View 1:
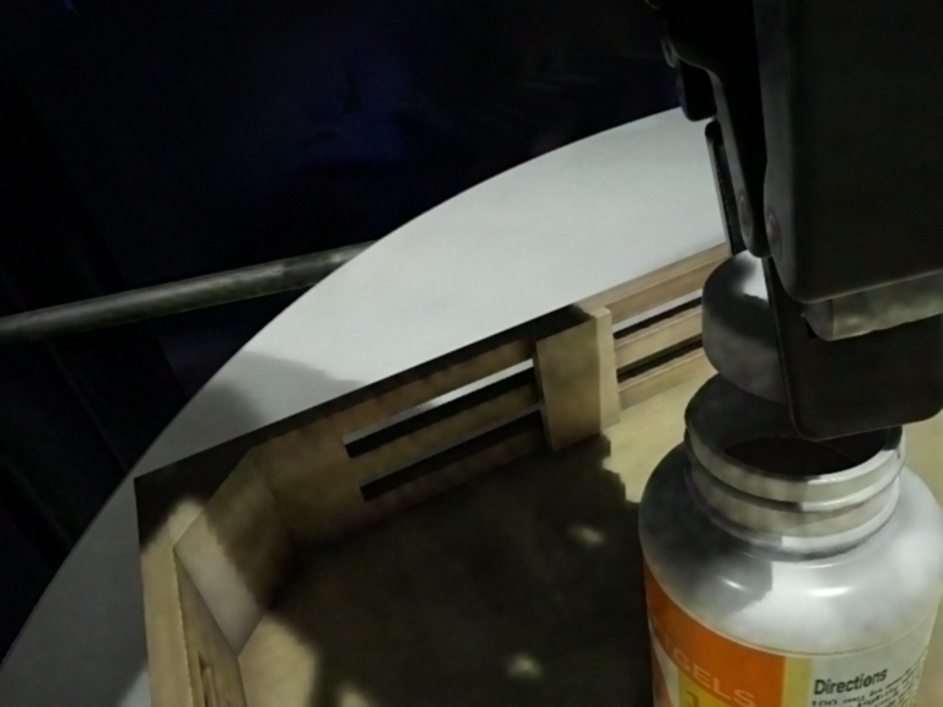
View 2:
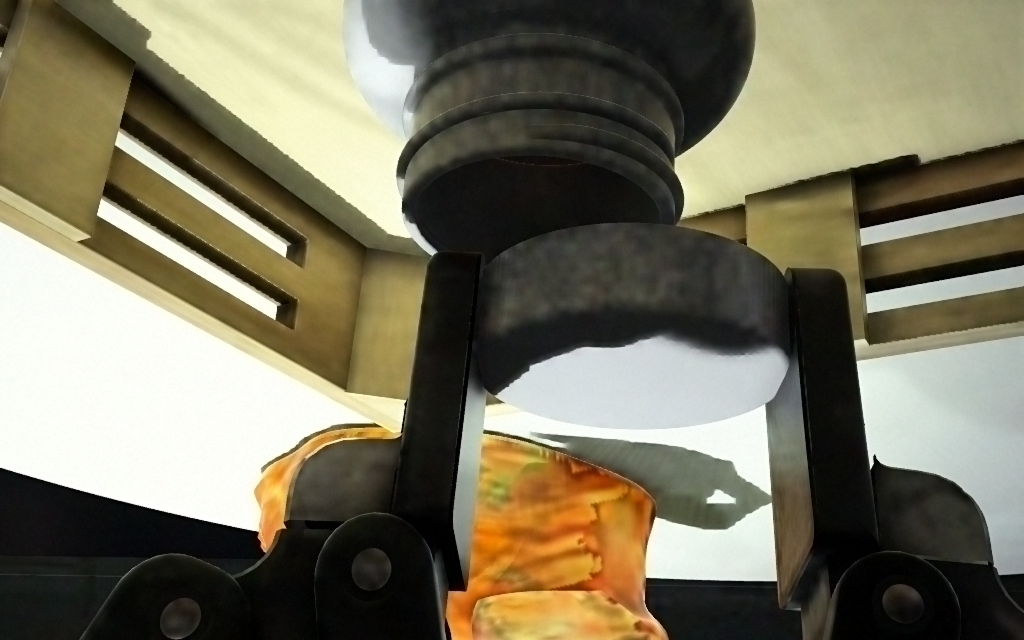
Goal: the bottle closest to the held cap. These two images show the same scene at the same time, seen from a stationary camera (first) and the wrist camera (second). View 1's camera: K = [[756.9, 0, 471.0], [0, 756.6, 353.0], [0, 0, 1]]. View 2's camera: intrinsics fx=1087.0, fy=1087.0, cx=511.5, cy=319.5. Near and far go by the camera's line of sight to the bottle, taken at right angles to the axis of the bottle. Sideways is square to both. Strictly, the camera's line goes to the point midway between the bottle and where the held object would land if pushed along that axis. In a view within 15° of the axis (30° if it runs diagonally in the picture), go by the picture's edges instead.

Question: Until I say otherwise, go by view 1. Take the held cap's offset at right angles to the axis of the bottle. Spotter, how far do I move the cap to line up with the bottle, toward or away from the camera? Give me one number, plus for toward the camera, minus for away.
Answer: +14.1 mm

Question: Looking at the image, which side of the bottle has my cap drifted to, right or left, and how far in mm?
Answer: Right, 3.2 mm
